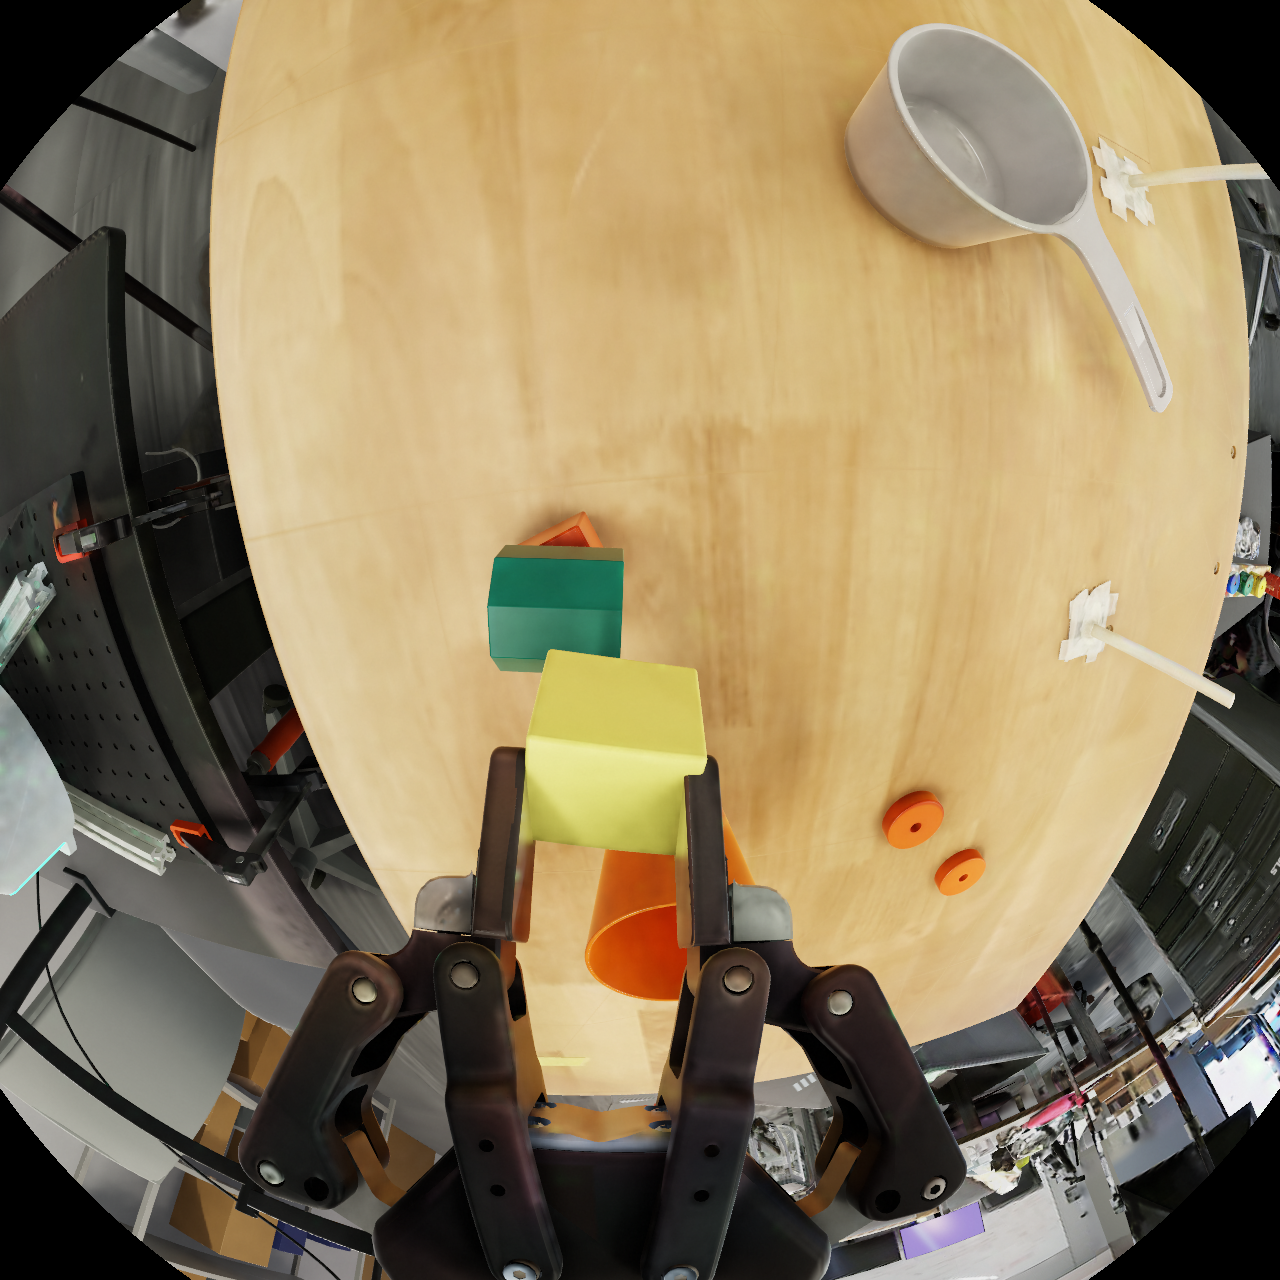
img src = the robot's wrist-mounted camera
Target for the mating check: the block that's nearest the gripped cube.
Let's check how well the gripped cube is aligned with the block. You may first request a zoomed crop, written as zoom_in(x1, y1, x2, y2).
zoom_in(430, 490, 900, 960)
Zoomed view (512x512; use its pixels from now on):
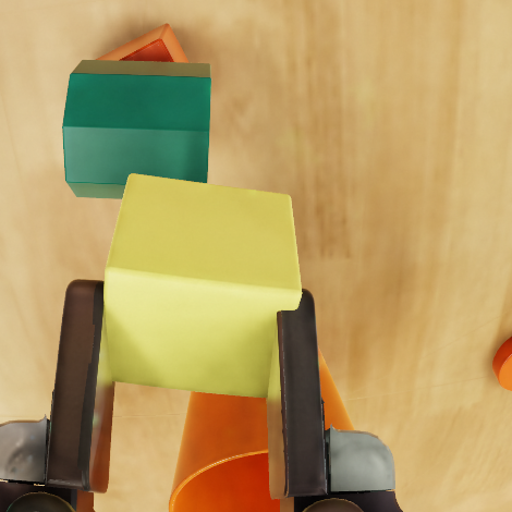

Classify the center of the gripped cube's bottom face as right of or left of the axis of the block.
right

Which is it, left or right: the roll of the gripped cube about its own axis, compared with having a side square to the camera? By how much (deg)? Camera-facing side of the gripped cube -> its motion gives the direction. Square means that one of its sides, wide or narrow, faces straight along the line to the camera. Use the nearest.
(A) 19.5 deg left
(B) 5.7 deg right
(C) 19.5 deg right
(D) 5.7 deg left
B

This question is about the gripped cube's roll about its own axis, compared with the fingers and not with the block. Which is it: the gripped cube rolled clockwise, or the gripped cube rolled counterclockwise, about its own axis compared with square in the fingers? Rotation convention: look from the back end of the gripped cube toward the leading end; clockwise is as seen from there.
clockwise

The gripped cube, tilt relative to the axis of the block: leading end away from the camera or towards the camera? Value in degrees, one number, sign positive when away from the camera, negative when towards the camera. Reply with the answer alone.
-1.8

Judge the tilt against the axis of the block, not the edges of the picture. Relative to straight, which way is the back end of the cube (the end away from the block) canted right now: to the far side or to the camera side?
Far side

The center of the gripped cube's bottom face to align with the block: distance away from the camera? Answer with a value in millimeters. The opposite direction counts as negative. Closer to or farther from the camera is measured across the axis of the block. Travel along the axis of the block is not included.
-5

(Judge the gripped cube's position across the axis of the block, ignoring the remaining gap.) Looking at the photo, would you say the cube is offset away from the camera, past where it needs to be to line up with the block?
Yes

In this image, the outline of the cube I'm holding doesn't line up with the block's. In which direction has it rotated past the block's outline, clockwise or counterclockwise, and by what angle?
Clockwise, 5.4°.

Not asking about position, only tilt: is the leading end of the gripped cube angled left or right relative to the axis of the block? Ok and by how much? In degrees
0.4 deg right

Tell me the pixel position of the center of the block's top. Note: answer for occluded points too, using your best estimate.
(135, 157)

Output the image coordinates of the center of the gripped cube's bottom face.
(200, 242)

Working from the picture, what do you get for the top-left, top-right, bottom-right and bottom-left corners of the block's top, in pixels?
(61, 123), (210, 130), (207, 191), (64, 183)

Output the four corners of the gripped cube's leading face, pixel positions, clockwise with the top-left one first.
(129, 170), (291, 192), (264, 303), (119, 285)

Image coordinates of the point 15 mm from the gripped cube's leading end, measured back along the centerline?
(199, 283)

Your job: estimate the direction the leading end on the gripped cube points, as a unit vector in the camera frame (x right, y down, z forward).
[-0.02, -0.43, 0.90]

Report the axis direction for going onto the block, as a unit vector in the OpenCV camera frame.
[-0.03, -0.40, 0.91]

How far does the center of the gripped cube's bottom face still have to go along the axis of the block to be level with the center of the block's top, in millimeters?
28 mm

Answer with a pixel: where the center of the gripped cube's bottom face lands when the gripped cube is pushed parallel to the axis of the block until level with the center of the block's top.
(202, 185)
